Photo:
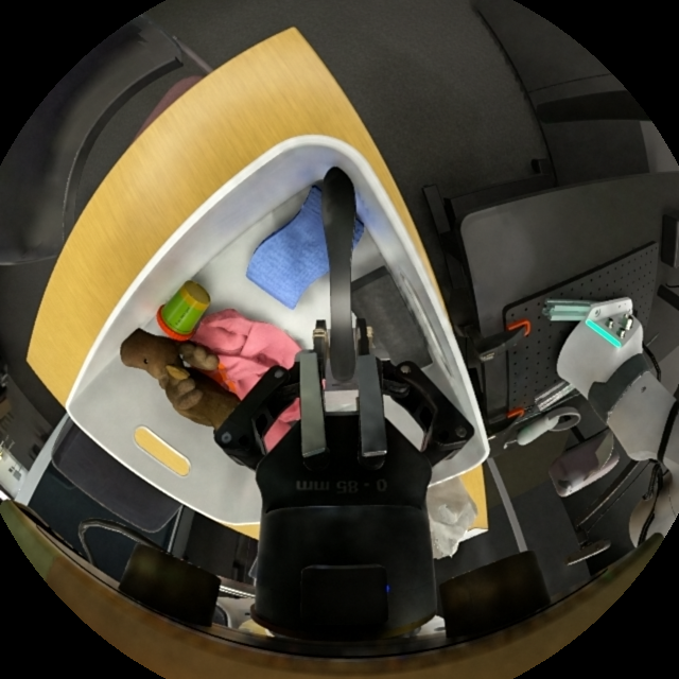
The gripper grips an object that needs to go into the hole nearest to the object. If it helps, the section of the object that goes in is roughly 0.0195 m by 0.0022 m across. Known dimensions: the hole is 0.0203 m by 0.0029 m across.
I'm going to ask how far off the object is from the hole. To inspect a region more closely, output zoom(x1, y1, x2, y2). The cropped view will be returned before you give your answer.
zoom(290, 290, 400, 400)
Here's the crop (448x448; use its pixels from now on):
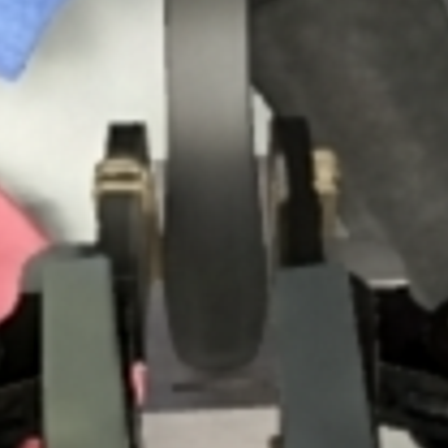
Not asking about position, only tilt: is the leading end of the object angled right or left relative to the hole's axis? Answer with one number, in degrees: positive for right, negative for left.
-1.1
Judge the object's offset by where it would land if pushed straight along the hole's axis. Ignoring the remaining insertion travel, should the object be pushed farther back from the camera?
No.
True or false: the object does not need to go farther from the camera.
True
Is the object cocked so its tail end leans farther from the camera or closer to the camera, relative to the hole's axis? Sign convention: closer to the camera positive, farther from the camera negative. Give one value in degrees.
+6.4
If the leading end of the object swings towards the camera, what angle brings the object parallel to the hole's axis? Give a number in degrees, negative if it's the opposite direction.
+6.4
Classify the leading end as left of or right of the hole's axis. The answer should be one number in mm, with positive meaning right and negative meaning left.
-0.4
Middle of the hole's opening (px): (220, 385)
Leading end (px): (217, 367)
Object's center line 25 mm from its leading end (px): (215, 282)
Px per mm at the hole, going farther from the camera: 3.2
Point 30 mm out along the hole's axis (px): (214, 271)
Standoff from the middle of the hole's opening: 2.2 mm
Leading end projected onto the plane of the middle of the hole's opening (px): (217, 375)
